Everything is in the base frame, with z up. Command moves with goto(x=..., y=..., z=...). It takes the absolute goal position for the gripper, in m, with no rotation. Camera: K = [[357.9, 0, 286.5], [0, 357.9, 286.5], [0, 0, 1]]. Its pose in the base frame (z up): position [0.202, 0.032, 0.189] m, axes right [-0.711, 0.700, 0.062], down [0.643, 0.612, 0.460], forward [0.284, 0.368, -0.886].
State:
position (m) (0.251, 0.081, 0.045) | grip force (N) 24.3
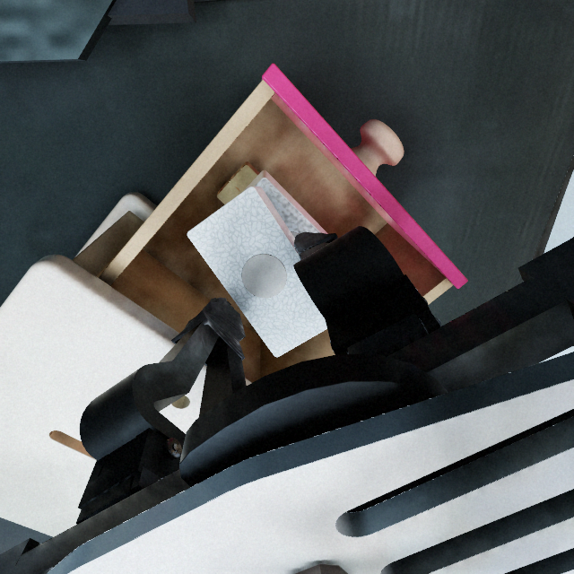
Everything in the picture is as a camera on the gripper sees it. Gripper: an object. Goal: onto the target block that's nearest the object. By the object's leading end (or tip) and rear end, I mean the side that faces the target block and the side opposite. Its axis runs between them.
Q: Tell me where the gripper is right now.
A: (0.251, 0.081, 0.045)
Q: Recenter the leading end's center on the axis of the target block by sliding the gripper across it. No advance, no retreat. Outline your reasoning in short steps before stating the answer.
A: Now at (0.251, 0.081, 0.045)
Move by (-0.010, 0.004, 0.000)
x: 0.251 - 0.010 = 0.241
y: 0.081 + 0.004 = 0.085
z: 0.045 + 0.000 = 0.045
=> goto(x=0.241, y=0.085, z=0.045)
